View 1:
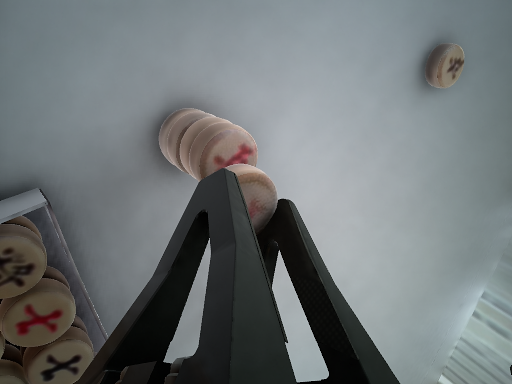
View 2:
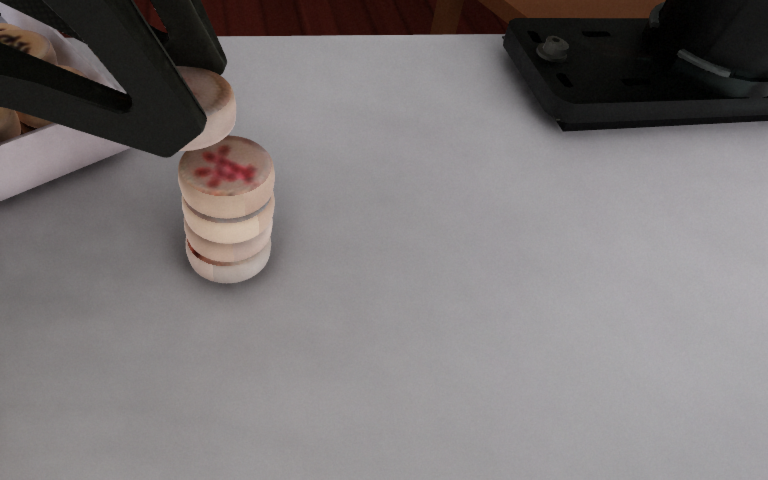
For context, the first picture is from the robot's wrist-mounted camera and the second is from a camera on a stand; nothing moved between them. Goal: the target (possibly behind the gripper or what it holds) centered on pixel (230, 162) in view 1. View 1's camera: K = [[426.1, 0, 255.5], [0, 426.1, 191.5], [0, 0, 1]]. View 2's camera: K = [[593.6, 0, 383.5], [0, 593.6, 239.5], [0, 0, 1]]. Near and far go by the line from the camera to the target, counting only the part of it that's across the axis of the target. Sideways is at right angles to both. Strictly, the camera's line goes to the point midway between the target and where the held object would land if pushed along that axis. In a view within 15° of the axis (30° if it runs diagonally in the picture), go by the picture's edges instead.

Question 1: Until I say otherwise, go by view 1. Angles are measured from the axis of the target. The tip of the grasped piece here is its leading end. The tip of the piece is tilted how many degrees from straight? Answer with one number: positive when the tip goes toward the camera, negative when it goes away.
-3°
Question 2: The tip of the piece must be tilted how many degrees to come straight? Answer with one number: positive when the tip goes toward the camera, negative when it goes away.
+3°
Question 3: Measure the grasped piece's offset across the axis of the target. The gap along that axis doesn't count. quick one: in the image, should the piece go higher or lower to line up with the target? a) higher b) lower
a
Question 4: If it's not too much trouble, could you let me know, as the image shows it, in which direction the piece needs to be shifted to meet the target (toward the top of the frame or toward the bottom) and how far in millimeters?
Toward the top of the frame, 10 mm
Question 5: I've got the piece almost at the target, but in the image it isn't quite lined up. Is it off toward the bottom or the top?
bottom
